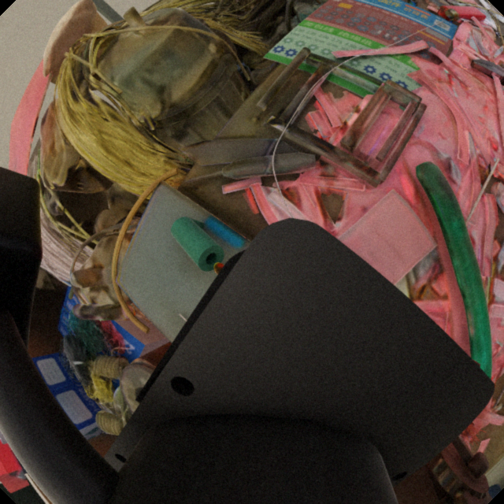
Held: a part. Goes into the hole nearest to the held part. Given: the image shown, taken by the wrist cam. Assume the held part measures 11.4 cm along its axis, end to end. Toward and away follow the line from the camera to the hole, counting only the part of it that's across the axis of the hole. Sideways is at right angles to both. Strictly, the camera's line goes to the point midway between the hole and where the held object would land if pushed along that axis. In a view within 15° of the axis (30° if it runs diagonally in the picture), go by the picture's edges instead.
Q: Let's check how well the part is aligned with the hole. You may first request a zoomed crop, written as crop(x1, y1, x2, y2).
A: crop(180, 210, 280, 310)
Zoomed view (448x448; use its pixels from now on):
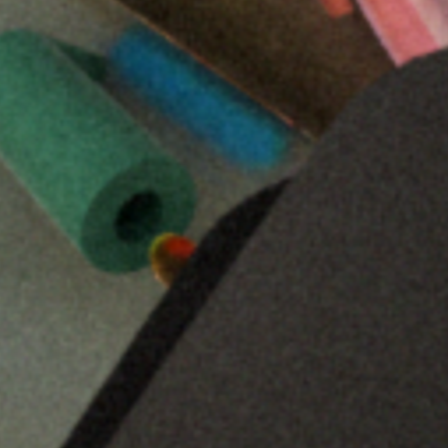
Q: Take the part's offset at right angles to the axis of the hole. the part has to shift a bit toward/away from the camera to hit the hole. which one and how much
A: toward, 4.8 mm
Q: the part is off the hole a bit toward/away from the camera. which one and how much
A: away, 4.8 mm
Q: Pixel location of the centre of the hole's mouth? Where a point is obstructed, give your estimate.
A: (140, 217)
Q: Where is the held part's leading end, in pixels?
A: (163, 247)
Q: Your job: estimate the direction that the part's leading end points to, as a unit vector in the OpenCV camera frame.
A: [-0.61, -0.51, 0.60]
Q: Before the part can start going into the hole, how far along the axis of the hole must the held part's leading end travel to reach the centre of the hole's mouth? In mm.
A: 4.1 mm
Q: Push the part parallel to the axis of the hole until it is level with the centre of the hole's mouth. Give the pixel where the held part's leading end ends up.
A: (151, 234)
